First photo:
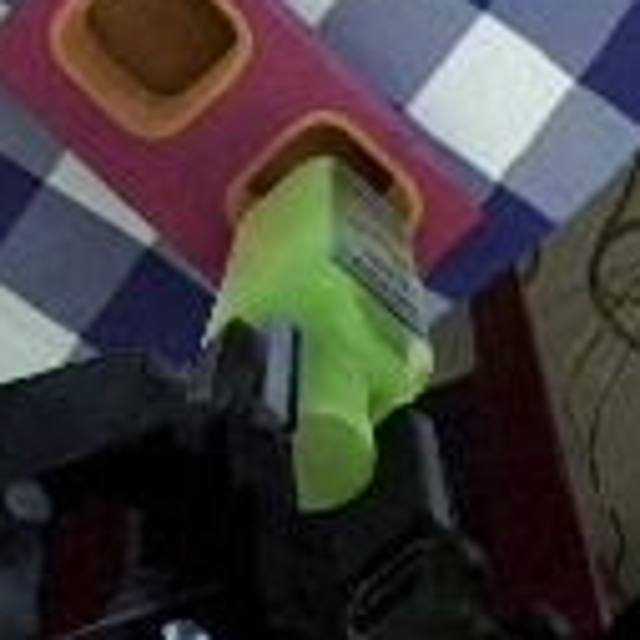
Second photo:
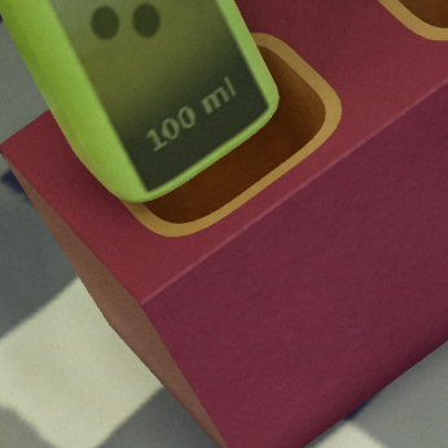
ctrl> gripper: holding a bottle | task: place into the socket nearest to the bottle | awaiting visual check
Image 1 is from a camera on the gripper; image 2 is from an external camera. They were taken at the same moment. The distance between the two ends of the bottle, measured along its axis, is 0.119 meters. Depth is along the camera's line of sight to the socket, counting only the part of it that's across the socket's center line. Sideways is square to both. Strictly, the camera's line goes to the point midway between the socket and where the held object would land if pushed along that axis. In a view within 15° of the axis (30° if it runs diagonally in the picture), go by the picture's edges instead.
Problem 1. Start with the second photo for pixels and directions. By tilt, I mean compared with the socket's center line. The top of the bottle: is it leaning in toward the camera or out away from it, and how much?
Out away from the camera, 3 degrees

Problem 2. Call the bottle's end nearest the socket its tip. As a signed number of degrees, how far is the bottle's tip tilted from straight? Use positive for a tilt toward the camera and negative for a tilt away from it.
+3°

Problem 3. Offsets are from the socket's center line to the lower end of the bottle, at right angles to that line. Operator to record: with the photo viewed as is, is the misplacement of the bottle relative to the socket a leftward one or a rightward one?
Leftward

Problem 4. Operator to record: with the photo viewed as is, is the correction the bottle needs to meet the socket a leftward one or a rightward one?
Rightward

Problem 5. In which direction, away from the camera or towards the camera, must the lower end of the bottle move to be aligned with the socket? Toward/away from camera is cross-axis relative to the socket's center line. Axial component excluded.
towards

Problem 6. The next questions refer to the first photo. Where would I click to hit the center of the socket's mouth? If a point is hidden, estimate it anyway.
(324, 207)

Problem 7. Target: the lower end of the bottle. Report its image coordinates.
(323, 236)

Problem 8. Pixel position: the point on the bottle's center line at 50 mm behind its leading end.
(320, 312)

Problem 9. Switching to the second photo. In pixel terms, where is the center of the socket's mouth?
(215, 132)

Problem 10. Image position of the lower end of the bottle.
(176, 124)

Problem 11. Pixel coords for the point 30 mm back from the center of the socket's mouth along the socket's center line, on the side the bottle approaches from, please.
(156, 29)

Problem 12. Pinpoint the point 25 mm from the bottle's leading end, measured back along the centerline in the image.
(126, 33)

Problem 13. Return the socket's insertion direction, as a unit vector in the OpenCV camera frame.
[0.36, 0.63, 0.69]

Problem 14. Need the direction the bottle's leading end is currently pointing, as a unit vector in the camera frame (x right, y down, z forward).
[0.36, 0.68, 0.64]

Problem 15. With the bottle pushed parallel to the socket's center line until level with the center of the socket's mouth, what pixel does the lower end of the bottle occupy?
(182, 134)

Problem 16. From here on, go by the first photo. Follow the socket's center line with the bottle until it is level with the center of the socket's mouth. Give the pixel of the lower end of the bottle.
(322, 232)

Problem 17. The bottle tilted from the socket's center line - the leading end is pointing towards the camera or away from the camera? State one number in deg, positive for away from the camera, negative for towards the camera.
-1
